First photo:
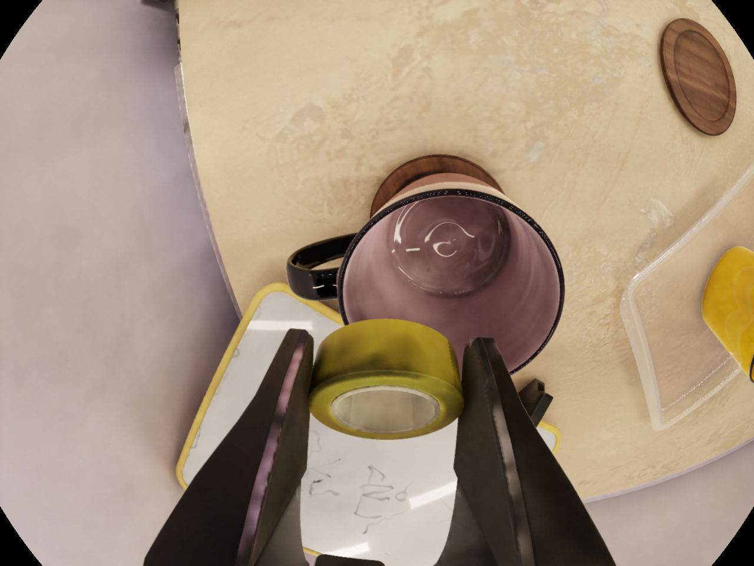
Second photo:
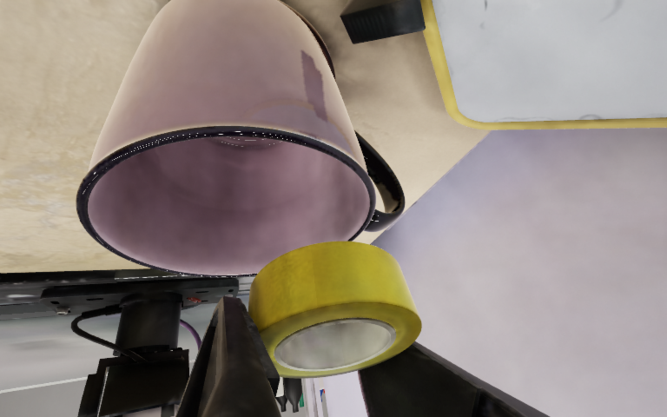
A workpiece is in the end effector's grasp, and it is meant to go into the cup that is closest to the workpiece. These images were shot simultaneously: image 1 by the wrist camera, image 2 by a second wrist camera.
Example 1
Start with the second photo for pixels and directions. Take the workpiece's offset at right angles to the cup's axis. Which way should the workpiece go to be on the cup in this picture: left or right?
left
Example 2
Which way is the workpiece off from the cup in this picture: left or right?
right
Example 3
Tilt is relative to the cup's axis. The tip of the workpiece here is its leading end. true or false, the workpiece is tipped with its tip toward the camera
false
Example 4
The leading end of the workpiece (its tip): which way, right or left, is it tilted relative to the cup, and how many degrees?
Right, 3°
